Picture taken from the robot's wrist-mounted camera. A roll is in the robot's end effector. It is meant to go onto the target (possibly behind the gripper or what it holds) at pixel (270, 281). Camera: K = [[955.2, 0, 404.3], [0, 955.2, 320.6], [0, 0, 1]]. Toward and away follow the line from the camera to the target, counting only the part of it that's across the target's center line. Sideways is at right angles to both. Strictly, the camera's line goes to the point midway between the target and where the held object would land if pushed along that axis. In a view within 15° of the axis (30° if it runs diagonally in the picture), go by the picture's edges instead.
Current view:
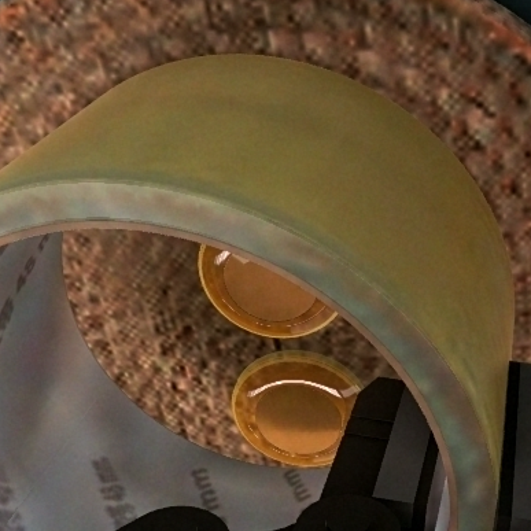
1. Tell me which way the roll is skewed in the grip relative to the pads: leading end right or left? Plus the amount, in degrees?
left, 1 degree
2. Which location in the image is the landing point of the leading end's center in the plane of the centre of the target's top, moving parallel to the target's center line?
(280, 267)
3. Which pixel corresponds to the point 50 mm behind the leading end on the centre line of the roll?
(170, 478)
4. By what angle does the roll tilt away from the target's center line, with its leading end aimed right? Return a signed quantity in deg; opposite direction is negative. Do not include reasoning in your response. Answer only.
4
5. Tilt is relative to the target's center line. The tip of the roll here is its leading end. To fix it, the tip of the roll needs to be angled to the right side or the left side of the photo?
It needs to be angled to the left side.
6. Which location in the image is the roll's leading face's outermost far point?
(199, 469)
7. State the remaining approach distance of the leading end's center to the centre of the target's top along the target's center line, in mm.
12.4 mm
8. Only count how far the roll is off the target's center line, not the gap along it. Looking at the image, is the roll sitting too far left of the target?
No
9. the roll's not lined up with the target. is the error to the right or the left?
to the right
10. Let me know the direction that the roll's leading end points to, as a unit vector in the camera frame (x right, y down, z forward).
[0.14, -0.50, 0.85]
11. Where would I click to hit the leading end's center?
(267, 300)
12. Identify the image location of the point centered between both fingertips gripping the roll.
(474, 434)
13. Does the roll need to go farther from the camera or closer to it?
Farther from the camera, by 3.8 mm.
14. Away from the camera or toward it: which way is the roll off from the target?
toward
